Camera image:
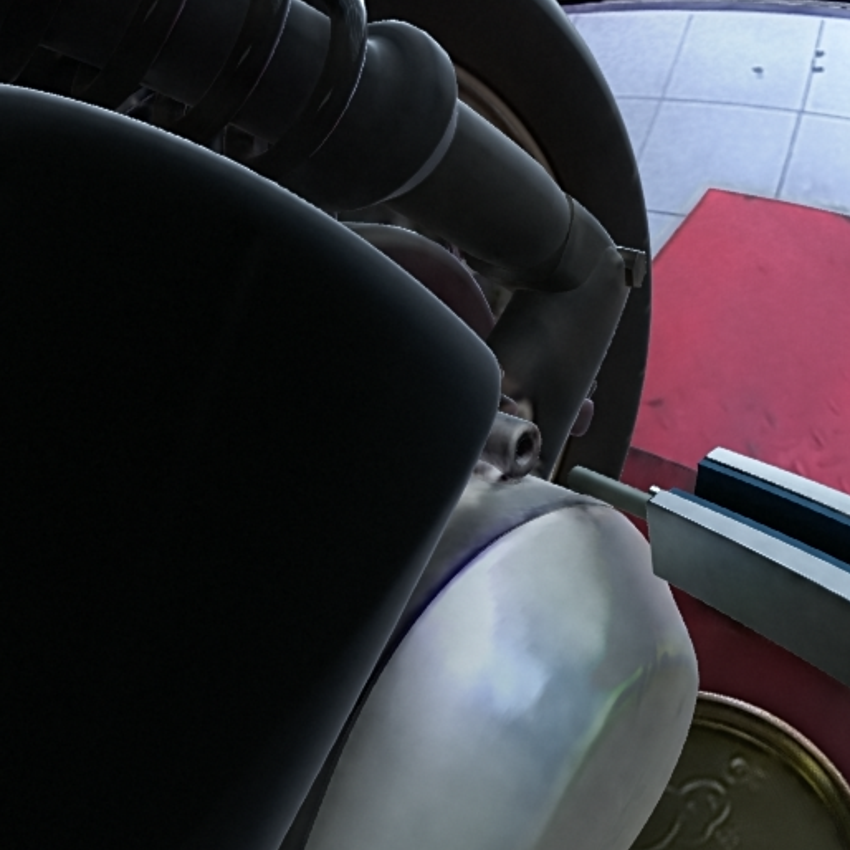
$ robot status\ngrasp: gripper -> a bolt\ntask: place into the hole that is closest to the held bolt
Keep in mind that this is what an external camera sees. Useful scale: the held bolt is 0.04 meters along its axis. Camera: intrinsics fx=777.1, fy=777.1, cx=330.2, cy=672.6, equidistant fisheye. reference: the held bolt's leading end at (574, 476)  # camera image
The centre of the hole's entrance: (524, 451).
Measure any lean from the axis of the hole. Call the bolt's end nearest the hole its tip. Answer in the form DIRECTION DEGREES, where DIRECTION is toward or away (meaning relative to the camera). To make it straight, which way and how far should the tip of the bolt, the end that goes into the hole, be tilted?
toward 11
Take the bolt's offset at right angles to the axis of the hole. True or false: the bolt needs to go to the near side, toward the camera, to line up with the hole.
True
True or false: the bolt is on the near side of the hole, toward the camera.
False
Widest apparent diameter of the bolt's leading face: 24 px
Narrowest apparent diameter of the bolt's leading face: 15 px
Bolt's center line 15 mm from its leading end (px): (619, 495)
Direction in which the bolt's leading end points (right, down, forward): [-0.49, -0.46, 0.74]
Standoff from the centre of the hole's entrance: 10.9 mm
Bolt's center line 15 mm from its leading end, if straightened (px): (625, 497)
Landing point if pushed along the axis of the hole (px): (539, 463)
